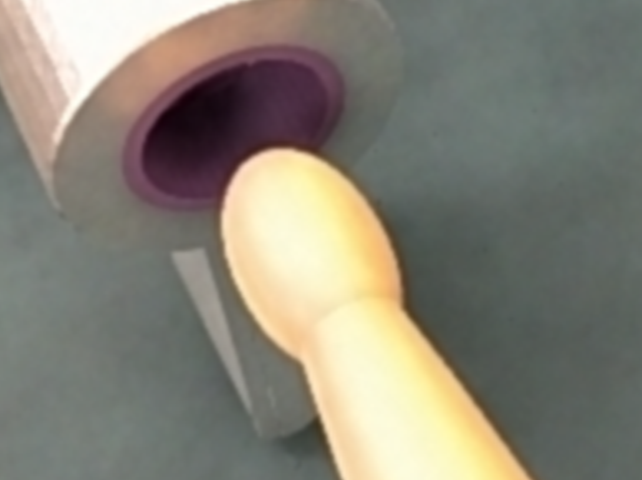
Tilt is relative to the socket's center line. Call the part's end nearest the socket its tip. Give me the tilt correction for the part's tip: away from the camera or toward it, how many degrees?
Toward the camera, 2°

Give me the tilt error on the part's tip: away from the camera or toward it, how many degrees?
Away from the camera, 2°

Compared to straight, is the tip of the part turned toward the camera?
No
